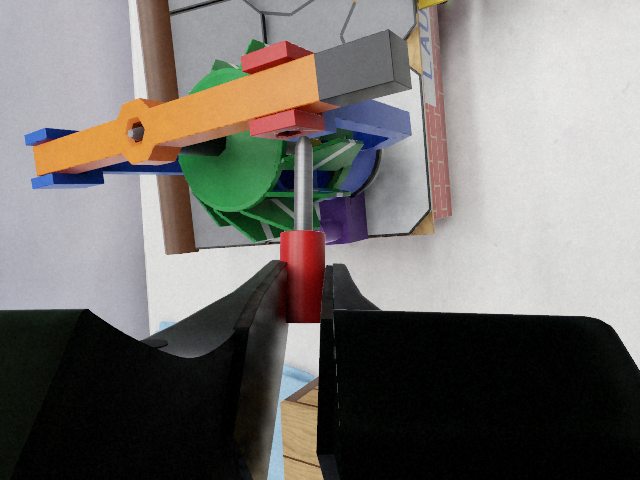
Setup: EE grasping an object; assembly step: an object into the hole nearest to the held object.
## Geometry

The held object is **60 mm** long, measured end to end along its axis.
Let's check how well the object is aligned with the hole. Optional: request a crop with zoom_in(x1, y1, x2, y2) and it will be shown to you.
zoom_in(260, 110, 380, 230)
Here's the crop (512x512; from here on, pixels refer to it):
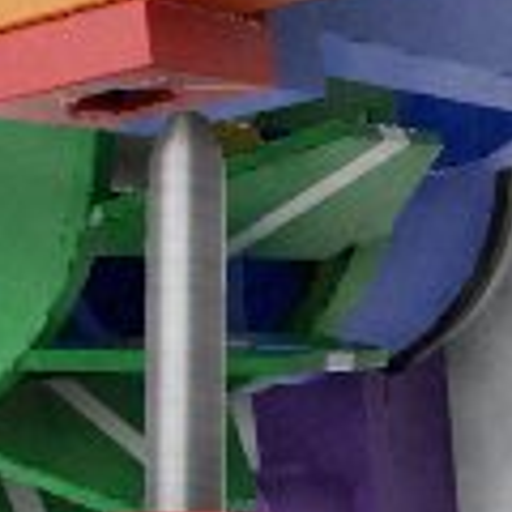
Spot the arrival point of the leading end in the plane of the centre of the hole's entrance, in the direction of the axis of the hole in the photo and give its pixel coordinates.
x=184, y=91
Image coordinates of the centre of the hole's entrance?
x=121, y=100
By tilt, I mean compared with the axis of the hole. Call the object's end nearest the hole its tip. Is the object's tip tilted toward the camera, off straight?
No.
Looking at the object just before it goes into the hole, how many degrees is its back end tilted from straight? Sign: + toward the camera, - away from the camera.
+11°
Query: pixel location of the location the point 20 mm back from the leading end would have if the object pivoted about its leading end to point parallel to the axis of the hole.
x=218, y=375
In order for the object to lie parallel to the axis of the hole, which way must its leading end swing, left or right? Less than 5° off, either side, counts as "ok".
left
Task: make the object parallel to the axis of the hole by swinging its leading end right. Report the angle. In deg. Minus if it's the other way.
-7
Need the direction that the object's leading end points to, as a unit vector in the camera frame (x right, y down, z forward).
[0.00, -0.99, 0.14]
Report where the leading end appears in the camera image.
x=187, y=116
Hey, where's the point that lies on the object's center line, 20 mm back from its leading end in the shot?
x=185, y=370
